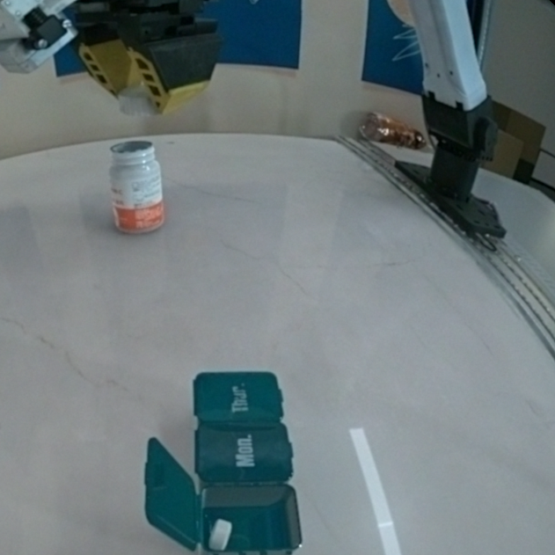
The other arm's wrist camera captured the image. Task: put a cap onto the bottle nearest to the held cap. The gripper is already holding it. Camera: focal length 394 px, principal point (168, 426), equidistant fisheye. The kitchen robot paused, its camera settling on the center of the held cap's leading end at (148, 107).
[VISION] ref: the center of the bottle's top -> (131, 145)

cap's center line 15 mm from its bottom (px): (146, 90)
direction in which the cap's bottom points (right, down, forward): [0.03, 0.43, 0.90]
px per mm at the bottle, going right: 1.2
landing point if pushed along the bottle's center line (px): (151, 148)

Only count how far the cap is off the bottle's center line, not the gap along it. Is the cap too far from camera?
No

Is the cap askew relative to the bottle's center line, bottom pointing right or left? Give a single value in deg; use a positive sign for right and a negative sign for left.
0

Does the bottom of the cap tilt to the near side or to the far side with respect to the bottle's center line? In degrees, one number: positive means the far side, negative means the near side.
9
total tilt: 9°
